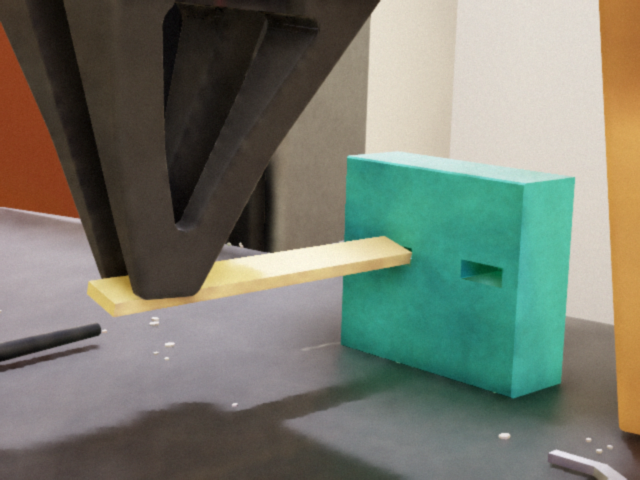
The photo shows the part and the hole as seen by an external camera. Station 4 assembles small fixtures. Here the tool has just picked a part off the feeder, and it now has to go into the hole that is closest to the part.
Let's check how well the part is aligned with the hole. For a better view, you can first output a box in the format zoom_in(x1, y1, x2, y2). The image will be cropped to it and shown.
zoom_in(290, 160, 450, 320)
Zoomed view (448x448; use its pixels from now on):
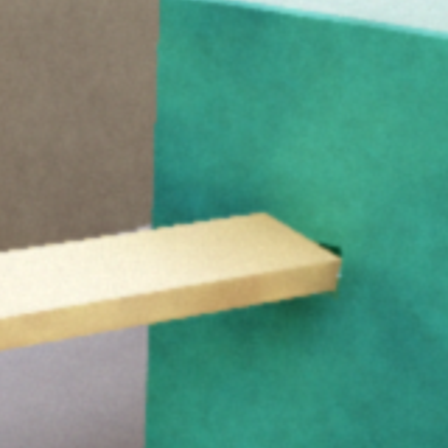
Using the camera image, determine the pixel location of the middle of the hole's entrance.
(289, 262)
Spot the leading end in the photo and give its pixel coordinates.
(302, 250)
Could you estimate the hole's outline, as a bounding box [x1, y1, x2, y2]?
[238, 225, 341, 299]
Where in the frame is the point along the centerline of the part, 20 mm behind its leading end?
(140, 276)
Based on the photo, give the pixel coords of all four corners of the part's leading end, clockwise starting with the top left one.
(264, 212), (347, 258), (340, 289), (257, 242)
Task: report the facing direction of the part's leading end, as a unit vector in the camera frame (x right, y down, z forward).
[0.73, -0.11, 0.67]
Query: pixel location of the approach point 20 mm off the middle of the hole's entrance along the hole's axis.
(130, 289)
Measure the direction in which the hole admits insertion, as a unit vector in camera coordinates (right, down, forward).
[0.72, -0.11, 0.68]
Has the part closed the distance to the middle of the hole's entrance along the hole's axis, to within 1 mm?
yes
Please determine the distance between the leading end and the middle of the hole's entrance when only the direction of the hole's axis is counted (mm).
0.6
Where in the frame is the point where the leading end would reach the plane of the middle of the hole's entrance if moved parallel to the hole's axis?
(306, 249)
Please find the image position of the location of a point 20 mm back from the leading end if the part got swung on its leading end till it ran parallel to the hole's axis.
(142, 277)
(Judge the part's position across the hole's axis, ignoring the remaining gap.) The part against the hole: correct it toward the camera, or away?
away
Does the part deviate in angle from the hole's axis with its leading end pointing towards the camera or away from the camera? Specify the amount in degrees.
1 degree towards
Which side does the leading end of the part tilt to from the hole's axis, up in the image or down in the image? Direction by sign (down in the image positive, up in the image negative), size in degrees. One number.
0
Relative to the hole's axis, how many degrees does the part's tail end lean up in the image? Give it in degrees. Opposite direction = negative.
0
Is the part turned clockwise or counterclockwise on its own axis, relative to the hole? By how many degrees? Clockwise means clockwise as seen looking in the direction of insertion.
14 degrees clockwise
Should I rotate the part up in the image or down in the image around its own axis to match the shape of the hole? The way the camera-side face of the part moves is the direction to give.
up
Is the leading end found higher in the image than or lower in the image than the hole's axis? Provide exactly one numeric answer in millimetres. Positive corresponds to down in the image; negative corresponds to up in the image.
-0.8
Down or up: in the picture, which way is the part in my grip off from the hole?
up
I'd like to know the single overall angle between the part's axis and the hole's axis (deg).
1
